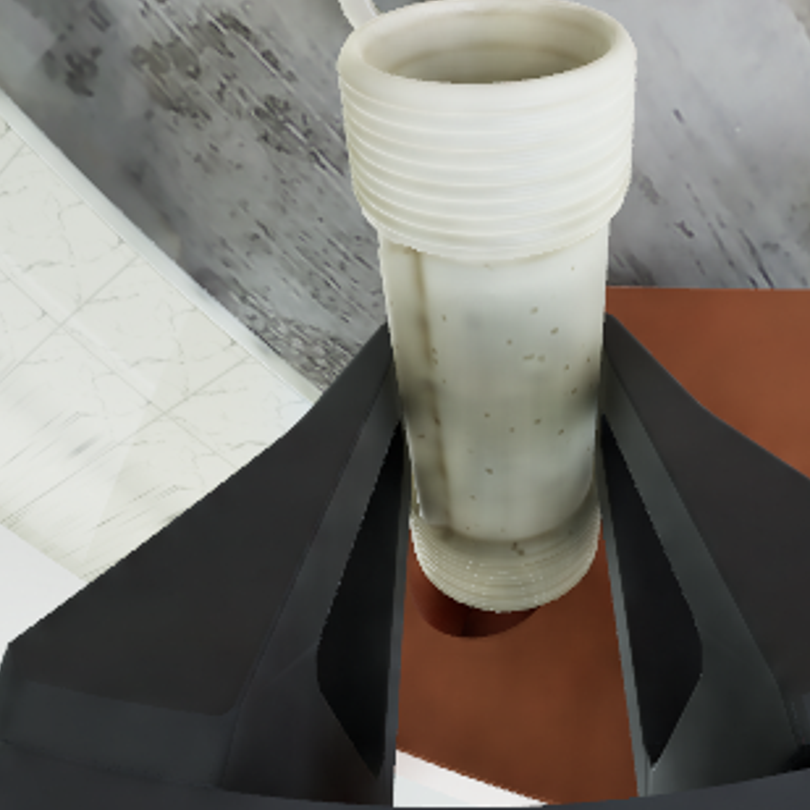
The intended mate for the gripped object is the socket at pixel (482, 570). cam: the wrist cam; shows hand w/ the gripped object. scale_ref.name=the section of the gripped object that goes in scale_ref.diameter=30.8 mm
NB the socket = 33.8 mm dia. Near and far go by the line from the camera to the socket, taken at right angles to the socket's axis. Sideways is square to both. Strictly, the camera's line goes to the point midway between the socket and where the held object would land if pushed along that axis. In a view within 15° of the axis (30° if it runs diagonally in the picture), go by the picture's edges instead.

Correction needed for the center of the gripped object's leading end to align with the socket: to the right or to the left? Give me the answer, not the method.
left

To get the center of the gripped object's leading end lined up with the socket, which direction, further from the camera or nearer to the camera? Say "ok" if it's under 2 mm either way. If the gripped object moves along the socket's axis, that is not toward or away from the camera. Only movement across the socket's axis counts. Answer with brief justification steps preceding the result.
Leading end at (506, 538), socket at (482, 570)
Gap along the axis ≈ 33.4 mm
Pushed straight in, it lands at (554, 623)
Its miss has a component of 81.1 px nearer to the camera
Scale that way ≈ 3.87 px/mm
Offset = 81.1 / 3.87 = 21.0 mm
=> further

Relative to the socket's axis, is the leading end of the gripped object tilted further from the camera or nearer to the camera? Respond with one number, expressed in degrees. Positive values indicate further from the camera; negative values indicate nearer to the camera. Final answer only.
7

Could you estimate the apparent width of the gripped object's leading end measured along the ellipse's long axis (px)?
181

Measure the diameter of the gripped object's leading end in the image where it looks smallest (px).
145

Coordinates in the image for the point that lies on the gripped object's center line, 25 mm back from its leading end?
(502, 445)

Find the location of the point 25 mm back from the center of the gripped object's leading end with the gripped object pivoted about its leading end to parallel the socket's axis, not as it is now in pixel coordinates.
(457, 448)

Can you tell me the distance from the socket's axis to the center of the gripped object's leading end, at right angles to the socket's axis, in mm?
22.1
